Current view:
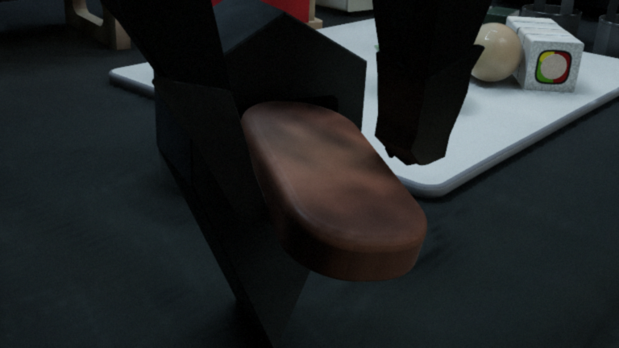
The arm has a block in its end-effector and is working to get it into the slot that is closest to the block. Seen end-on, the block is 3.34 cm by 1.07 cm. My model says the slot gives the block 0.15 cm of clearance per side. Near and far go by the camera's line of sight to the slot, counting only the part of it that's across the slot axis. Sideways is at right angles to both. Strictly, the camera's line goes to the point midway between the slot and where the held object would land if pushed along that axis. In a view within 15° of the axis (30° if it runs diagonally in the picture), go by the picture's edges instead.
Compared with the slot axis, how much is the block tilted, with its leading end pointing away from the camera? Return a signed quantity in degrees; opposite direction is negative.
1
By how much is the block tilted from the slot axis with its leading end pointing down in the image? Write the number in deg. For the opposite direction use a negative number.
-11
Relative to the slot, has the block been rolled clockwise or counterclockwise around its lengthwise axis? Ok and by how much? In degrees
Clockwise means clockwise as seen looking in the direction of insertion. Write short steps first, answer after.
Across its leading end, its midline runs from [256, 114] to [311, 117]
Matched to the slot, that would run from [255, 117] to [311, 114]
So it's rolled about 7° clockwise
Answer: Clockwise, 7°
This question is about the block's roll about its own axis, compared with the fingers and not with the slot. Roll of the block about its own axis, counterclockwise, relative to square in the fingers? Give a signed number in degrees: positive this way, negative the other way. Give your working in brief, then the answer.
Across its leading end, its midline runs from [256, 114] to [311, 117]
Square in the fingers, that would run from [255, 122] to [311, 110]
So it's rolled about 16° clockwise
Answer: -16
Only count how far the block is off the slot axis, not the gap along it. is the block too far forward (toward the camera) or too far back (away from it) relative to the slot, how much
too far forward, 2.0 mm
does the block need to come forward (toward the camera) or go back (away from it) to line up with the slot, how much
back, 2.0 mm
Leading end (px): [284, 116]
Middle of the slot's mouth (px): [282, 122]
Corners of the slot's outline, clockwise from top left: [222, 106], [339, 94], [336, 137], [222, 153]
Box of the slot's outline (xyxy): [222, 94, 339, 153]
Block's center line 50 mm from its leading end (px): [348, 216]
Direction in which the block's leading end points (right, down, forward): [-0.32, -0.52, 0.79]
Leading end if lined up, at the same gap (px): [284, 124]
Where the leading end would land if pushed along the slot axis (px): [281, 114]
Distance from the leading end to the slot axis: 2.7 mm
